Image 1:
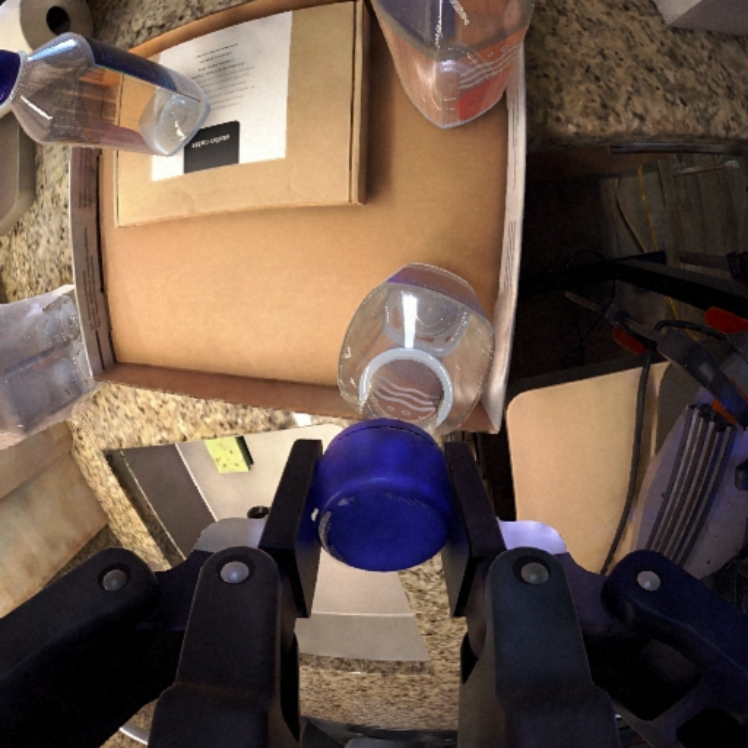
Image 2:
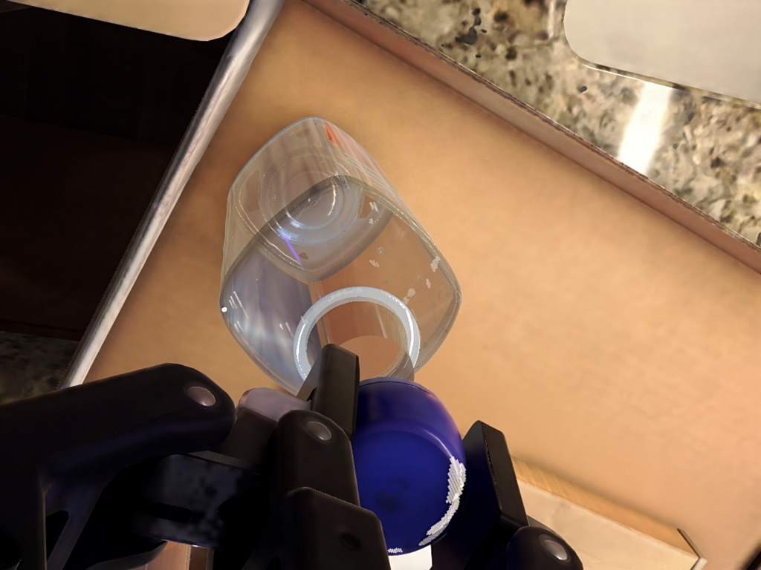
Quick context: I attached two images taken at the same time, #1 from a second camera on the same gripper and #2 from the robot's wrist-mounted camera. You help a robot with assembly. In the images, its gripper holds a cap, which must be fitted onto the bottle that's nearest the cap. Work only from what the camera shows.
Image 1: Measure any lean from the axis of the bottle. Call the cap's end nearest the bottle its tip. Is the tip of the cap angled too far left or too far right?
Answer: Too far left
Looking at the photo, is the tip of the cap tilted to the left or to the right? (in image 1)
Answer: To the left.
